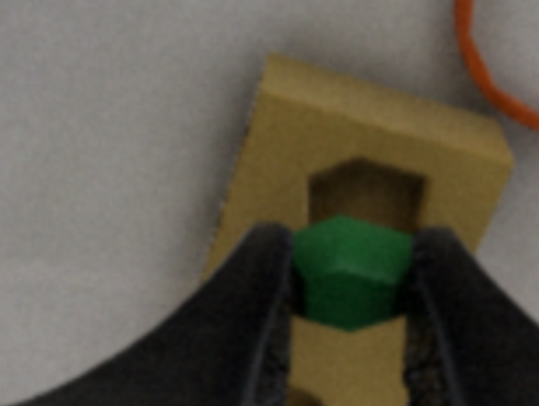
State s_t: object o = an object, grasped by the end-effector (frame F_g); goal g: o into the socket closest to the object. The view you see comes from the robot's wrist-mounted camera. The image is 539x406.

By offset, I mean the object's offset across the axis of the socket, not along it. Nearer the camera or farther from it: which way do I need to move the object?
Farther from it.
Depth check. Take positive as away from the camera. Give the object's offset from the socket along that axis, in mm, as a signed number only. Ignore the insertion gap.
-5.8
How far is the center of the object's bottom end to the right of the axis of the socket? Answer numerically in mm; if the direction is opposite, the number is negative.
-2.7
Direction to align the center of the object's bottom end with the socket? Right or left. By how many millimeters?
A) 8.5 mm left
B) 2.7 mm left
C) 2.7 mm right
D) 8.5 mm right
C
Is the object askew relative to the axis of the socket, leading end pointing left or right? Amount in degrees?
1° right
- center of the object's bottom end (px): (348, 255)
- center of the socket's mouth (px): (364, 210)
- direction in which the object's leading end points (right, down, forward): [0.01, -0.22, 0.97]
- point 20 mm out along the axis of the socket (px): (366, 269)
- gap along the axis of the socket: 25.2 mm
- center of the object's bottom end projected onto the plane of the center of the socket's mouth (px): (348, 181)
